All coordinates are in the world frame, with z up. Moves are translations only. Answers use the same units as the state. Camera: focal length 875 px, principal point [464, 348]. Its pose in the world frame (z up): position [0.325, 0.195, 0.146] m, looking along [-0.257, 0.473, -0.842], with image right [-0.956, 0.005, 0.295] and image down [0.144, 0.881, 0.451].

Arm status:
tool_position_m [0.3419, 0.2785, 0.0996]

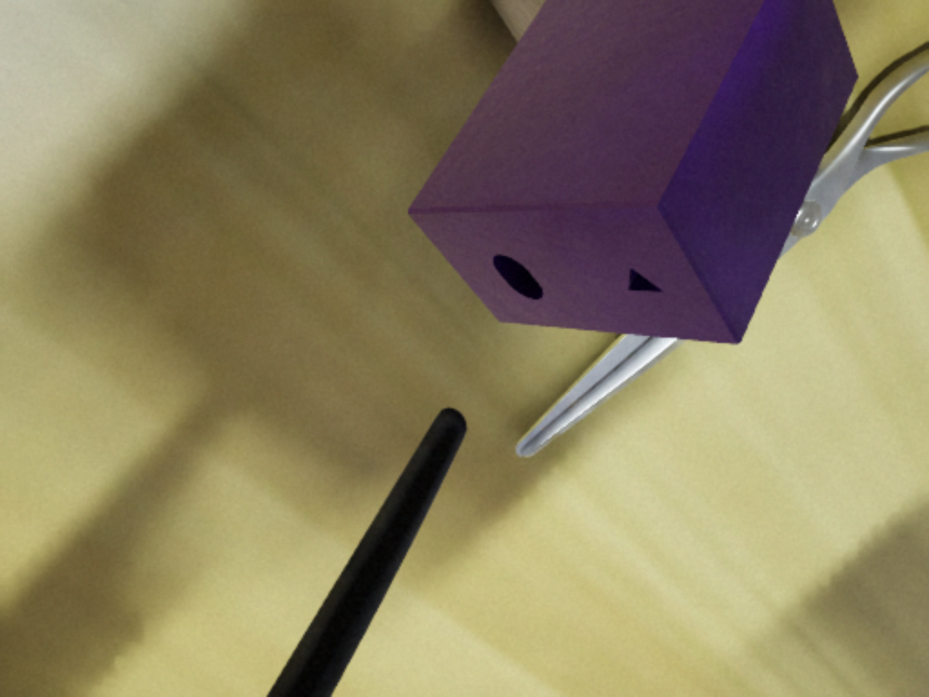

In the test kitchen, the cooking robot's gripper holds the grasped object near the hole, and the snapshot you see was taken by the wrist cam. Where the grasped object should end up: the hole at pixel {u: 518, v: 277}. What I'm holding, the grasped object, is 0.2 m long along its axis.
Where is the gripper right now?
[0.3419, 0.2785, 0.0996]
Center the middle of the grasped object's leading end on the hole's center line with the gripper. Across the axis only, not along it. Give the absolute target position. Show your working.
Now at [0.3419, 0.2785, 0.0996]
Move by [0.0015, -0.0053, 0.0035]
x: 0.3419 + 0.0015 = 0.3434
y: 0.2785 - 0.0053 = 0.2732
z: 0.0996 + 0.0035 = 0.1031
=> [0.3434, 0.2732, 0.1031]
